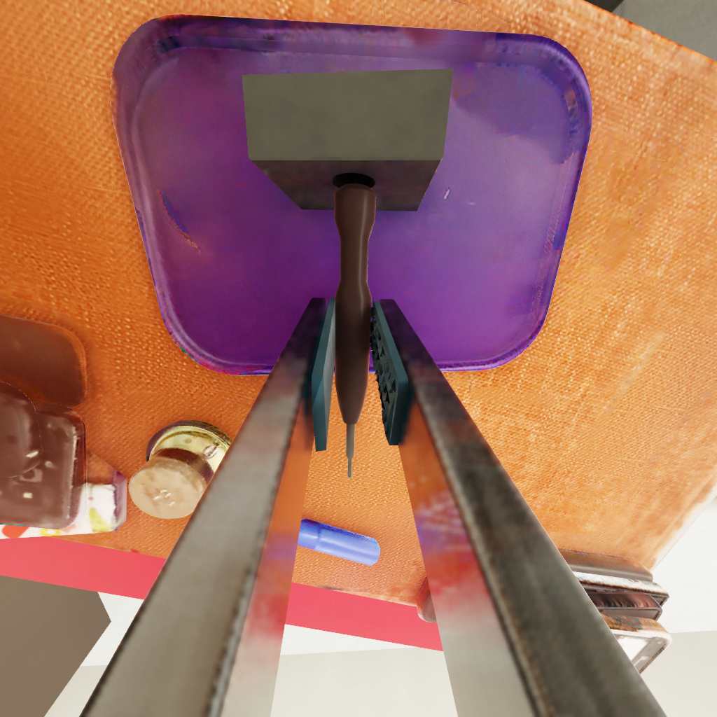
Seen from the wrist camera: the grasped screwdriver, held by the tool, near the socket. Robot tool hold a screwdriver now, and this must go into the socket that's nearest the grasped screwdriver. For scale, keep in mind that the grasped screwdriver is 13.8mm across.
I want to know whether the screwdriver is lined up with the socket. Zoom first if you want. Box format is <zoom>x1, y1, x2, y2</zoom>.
<zoom>260, 140, 460, 340</zoom>
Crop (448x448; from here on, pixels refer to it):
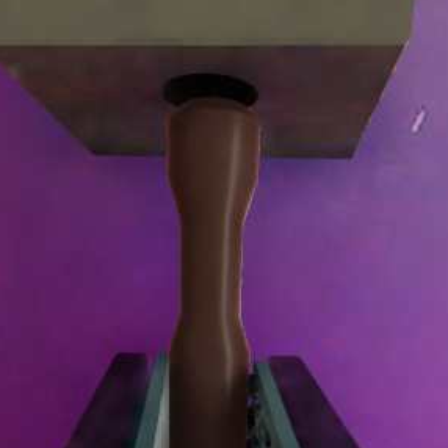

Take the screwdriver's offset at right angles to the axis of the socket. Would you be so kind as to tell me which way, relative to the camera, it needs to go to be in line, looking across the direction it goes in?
Away from the camera
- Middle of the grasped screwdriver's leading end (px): [214, 110]
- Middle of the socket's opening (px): [210, 95]
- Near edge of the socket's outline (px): [210, 73]
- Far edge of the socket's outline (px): [209, 113]
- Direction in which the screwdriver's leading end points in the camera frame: [0.03, -0.96, -0.29]
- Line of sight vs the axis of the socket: 71°
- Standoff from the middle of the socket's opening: 2.6 mm
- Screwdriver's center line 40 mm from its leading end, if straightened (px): [206, 383]
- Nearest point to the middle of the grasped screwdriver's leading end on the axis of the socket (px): [209, 114]
